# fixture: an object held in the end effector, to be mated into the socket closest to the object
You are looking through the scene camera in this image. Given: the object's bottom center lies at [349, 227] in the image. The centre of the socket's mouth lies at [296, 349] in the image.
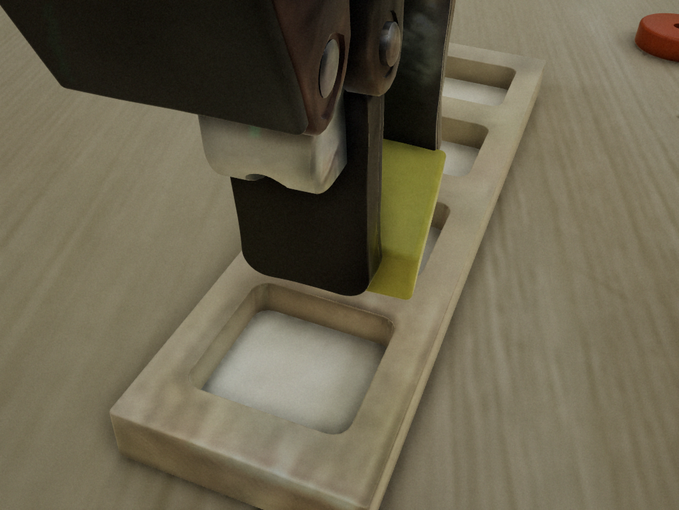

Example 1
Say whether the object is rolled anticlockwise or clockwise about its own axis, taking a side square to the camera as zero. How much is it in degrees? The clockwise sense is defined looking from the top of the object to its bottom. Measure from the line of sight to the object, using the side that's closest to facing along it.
10.6 degrees clockwise

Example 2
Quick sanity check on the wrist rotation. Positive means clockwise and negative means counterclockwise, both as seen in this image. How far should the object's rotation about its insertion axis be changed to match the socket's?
7.0°

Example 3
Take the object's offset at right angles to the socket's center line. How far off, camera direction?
1 mm too far from the camera.

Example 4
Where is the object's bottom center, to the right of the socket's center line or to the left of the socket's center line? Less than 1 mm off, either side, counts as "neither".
right

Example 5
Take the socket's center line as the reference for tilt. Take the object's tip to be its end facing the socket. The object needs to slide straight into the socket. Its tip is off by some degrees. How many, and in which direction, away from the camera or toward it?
4.5 degrees, away from the camera.

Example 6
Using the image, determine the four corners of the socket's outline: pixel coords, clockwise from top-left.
[258, 278], [400, 320], [344, 440], [180, 382]

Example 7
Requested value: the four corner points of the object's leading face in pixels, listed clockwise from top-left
[299, 165], [438, 194], [410, 304], [246, 266]

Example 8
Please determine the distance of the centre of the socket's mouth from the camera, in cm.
15.3 cm

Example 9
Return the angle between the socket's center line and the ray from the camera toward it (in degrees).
43.3

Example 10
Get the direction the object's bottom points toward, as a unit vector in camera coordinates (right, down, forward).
[-0.06, 0.73, 0.69]

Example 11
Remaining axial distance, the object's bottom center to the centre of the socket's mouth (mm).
32 mm

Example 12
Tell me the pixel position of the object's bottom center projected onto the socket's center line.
[296, 229]

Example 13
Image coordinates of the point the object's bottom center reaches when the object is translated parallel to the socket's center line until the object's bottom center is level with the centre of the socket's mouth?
[342, 346]

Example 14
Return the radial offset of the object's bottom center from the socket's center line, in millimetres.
10
